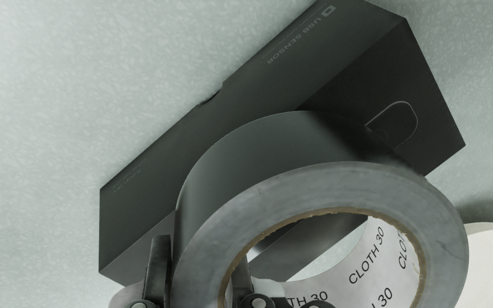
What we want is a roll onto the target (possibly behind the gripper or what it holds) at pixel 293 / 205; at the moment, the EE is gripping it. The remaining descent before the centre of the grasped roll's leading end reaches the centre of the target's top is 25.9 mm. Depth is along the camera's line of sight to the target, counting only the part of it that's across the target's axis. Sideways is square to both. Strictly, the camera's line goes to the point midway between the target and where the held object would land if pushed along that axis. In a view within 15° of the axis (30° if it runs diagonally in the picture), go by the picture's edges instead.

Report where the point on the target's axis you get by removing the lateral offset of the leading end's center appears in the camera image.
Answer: (311, 236)
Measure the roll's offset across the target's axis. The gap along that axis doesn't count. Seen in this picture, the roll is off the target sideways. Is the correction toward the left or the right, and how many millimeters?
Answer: Toward the right, 4 mm
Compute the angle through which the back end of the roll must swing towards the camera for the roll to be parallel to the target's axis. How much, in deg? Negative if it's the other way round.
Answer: -10
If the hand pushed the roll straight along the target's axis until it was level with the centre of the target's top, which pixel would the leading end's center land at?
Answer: (276, 190)
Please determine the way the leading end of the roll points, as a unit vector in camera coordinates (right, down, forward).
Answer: [-0.13, -0.43, 0.90]
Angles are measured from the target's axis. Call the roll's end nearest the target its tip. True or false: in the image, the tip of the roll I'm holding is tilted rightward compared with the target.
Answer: True
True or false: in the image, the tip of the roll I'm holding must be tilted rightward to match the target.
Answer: False
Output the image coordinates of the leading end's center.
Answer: (293, 221)
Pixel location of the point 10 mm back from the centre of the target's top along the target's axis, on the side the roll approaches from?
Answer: (300, 216)
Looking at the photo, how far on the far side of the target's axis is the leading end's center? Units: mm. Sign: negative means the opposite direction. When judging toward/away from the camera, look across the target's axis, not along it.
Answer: -16
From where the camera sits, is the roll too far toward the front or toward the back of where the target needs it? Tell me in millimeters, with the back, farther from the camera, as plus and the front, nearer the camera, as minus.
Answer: -16 mm
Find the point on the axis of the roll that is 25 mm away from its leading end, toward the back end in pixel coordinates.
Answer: (306, 254)
